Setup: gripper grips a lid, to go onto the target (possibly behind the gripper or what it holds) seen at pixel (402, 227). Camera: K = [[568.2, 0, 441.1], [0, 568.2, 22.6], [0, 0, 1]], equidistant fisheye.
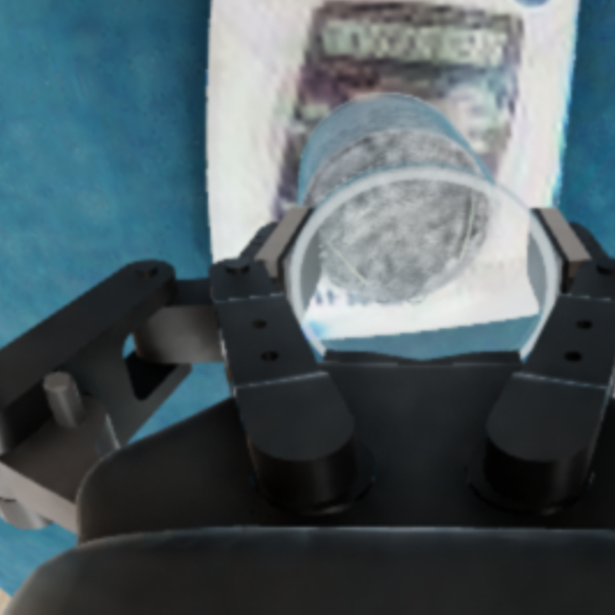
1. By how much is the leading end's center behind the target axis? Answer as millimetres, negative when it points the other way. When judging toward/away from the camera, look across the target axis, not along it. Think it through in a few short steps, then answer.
Leading end at [423, 280], target at [402, 227]
Gap along the axis ≈ 28.8 mm
Pushed straight on, it lands at [404, 225]
Its miss has a component of 0.7 px toward the viewer
Scale that way ≈ 3.15 px/mm
Offset = 0.7 / 3.15 = 0.2 mm
Final answer: -0.2
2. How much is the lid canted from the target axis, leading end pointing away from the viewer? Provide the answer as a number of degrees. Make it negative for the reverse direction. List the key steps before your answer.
Leading end at [423, 280]
10 mm back along its center line: [423, 301]
If it were straight, that would be at [431, 304]
The difference has a component of 5.2 px toward the viewer
At about 3.64 px/mm, that's 5.2 / 3.64 = 1.4 mm
Its rear end leans asin(1.4 / 10) = 8° that way, so its leading end points away from the viewer
Final answer: 8
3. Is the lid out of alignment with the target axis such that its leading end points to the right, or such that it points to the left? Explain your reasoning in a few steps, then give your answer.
Leading end at [423, 280]
10 mm back along its center line: [423, 301]
If it were straight, that would be at [431, 304]
The difference has a component of 7.2 px to the left
At about 4.67 px/mm, that's 7.2 / 4.67 = 1.5 mm
Its rear end leans asin(1.5 / 10) = 9° that way, so its leading end points to the right
Final answer: right
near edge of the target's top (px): [371, 132]
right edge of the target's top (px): [501, 194]
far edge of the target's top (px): [429, 306]
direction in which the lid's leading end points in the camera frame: [-0.02, -0.02, 1.00]
